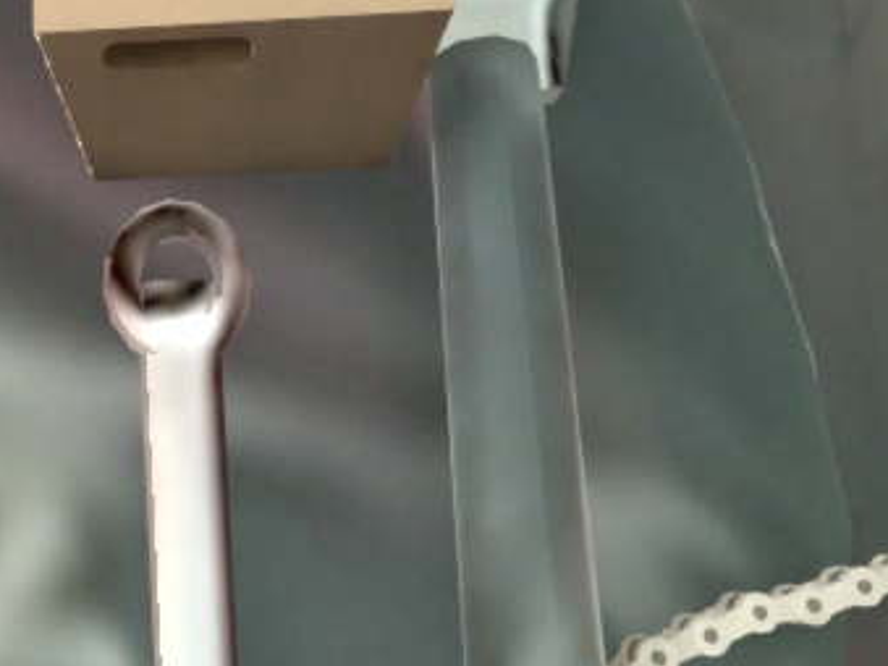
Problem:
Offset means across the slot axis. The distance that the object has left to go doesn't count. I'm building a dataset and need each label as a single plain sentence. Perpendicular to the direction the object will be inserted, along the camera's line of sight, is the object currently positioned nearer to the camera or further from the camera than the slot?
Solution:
It is positioned further from the camera.

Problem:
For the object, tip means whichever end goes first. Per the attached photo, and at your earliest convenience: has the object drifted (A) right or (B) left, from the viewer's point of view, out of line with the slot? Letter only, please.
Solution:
B

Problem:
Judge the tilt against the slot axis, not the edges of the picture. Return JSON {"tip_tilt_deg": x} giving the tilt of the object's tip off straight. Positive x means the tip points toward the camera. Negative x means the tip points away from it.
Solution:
{"tip_tilt_deg": 9}

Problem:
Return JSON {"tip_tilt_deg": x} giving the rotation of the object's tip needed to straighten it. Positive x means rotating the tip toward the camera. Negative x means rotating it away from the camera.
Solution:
{"tip_tilt_deg": -9}
